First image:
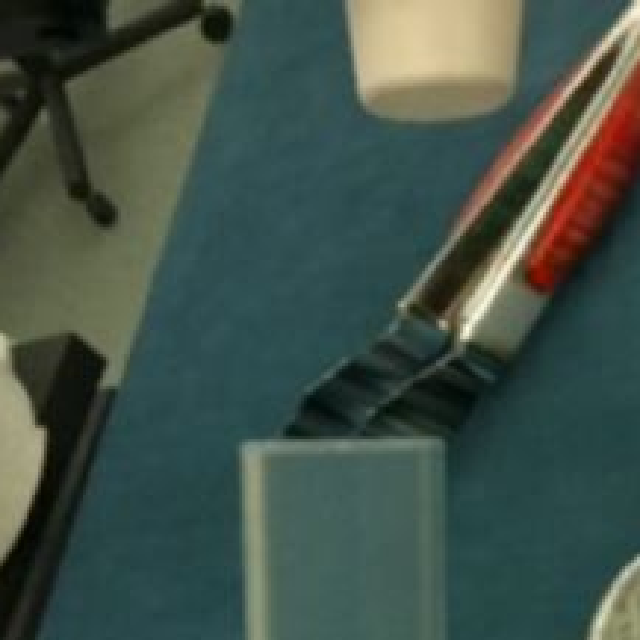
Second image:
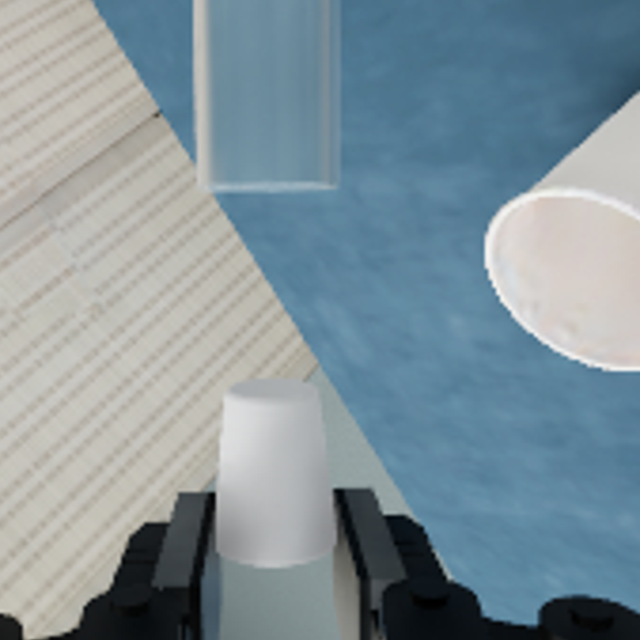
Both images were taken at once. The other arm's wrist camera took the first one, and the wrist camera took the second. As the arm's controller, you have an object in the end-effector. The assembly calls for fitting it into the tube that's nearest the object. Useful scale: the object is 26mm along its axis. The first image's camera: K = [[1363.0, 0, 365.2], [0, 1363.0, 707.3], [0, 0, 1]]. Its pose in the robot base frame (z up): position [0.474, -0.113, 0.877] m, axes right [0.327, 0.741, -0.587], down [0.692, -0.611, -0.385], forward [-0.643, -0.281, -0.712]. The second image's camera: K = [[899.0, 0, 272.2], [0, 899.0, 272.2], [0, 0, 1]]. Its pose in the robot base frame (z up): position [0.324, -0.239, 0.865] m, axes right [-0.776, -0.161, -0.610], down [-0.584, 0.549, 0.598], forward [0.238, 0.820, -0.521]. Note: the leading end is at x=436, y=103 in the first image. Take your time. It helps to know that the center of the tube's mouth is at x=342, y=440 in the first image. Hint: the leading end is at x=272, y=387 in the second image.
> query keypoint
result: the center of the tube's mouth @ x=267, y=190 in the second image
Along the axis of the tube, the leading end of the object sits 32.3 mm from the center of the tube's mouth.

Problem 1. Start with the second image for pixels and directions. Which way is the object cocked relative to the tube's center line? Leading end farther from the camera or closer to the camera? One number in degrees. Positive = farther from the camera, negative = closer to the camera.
1

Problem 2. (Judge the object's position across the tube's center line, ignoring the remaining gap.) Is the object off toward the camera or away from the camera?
away from the camera

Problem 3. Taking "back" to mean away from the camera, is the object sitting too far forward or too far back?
too far back

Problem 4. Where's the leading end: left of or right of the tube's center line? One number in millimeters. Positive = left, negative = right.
0
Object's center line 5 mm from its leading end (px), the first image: x=435, y=49
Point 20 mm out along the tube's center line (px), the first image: x=338, y=236
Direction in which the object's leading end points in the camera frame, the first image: [0.03, 0.98, 0.19]
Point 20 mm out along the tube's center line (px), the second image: x=269, y=323
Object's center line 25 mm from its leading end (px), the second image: x=274, y=535
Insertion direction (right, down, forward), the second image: [-0.01, -0.99, -0.12]
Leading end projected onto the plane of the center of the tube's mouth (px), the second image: x=269, y=188
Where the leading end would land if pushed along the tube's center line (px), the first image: x=438, y=438

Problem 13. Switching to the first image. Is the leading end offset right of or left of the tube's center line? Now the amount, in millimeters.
Right, 10 mm

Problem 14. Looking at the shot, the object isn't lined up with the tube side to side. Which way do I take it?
Left
